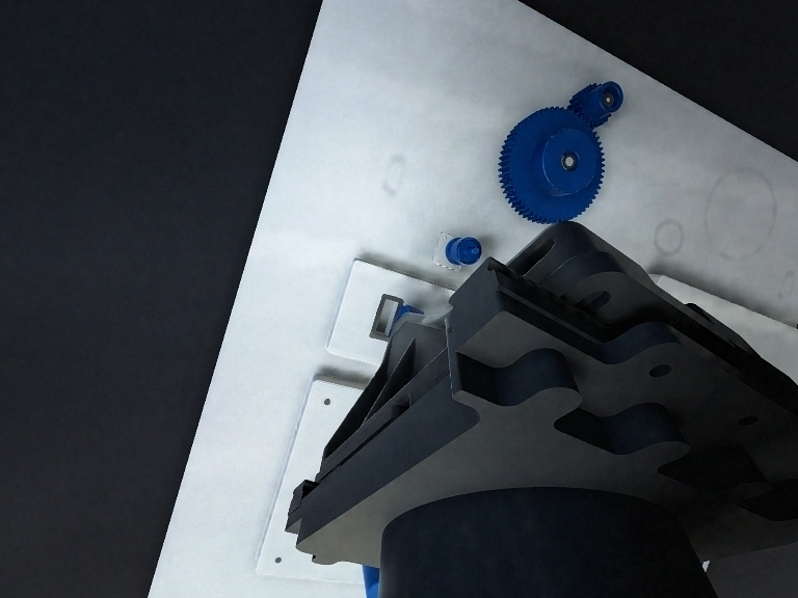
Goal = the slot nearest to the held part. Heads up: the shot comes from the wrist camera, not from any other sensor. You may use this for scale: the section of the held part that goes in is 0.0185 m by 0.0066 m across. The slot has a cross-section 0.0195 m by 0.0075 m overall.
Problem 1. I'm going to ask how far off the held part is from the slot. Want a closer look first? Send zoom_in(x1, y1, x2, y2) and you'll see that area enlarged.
zoom_in(330, 270, 440, 380)
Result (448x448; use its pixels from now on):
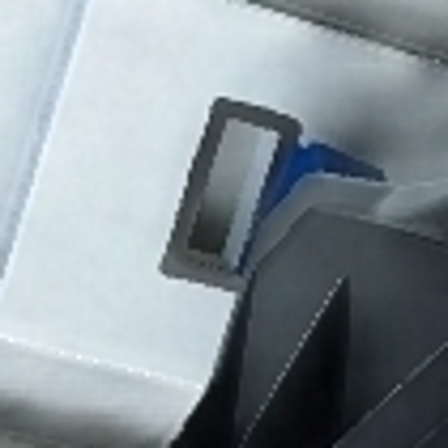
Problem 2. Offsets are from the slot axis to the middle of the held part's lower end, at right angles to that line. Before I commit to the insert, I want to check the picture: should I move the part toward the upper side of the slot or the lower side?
Move it toward the upper side in the picture.
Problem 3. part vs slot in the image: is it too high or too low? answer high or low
low
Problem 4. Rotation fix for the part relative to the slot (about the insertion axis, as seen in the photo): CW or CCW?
CCW
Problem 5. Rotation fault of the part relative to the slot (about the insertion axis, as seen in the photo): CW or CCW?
CW
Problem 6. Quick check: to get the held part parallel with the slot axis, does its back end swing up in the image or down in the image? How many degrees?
Hard to tell from this view: somewhere between 9° up and 19° down. I'd look again from closer, or from another side.
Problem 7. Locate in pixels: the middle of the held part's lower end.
[286, 215]
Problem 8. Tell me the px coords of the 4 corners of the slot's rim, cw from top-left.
[227, 116], [282, 132], [236, 274], [182, 259]
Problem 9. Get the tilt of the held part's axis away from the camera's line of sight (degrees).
21°
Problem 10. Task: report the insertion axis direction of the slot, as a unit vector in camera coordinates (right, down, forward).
[-0.22, -0.12, 0.97]
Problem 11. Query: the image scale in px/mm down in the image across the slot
7.6
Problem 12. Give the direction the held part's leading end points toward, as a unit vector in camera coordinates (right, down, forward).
[-0.29, -0.14, 0.95]
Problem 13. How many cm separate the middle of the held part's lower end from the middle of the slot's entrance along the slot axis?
Hard to tell from nearly end-on: about 0.00 to 1.80 cm. A side view would help.
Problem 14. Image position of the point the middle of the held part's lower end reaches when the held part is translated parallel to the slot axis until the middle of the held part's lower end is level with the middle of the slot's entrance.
[284, 214]
